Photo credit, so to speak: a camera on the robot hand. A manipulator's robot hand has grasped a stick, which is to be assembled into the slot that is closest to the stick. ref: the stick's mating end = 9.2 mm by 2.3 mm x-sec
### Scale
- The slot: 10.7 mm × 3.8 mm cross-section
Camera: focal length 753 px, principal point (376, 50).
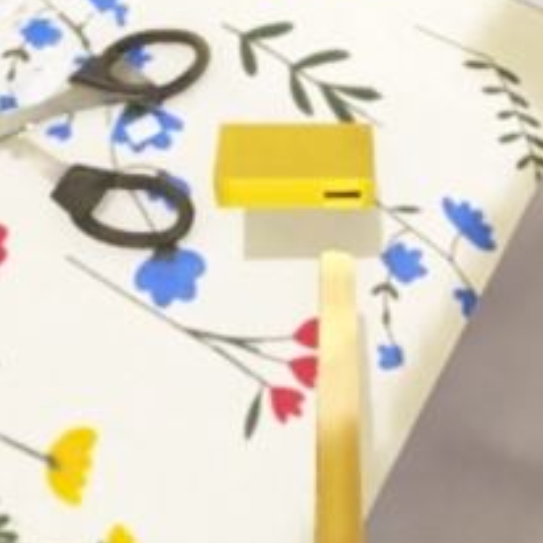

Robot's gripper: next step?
Swing the stick's rear end 8° away from the camera, pivoting on its leading end. Roll it 8° counterclockwise, as seen from its rear end. Move the stick 2.1 mm right and 2.7 mm towards the camera. Then guide it straight in.
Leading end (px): (336, 254)
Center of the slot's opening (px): (343, 194)
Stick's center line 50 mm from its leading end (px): (337, 437)
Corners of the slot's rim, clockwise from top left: (324, 190), (362, 190), (361, 198), (324, 199)
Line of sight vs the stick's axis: 49°
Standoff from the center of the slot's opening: 17.8 mm
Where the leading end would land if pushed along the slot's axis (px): (335, 200)
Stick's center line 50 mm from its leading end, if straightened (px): (340, 451)
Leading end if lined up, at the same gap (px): (344, 248)
